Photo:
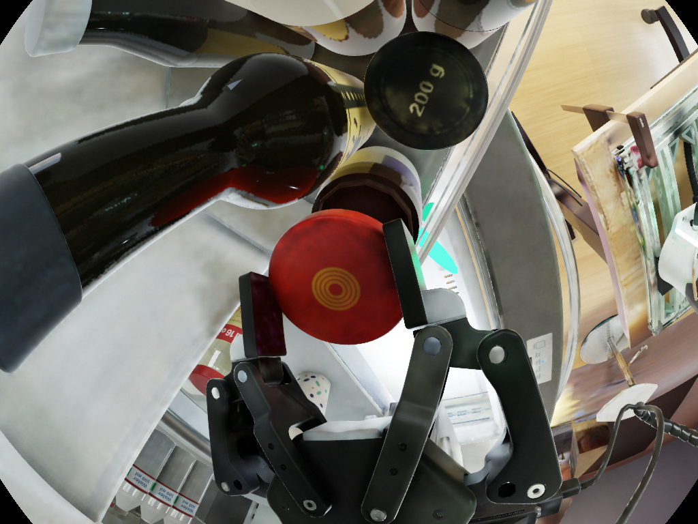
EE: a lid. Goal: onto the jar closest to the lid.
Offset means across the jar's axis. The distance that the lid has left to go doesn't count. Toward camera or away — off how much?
5.6 mm away from the camera.
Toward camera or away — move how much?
5.6 mm toward the camera.
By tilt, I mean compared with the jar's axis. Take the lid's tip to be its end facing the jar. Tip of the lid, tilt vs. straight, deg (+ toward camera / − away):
-7°
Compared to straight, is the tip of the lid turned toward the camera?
No
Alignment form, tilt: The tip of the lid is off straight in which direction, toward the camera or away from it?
The tip is off straight by 7° away from the camera.
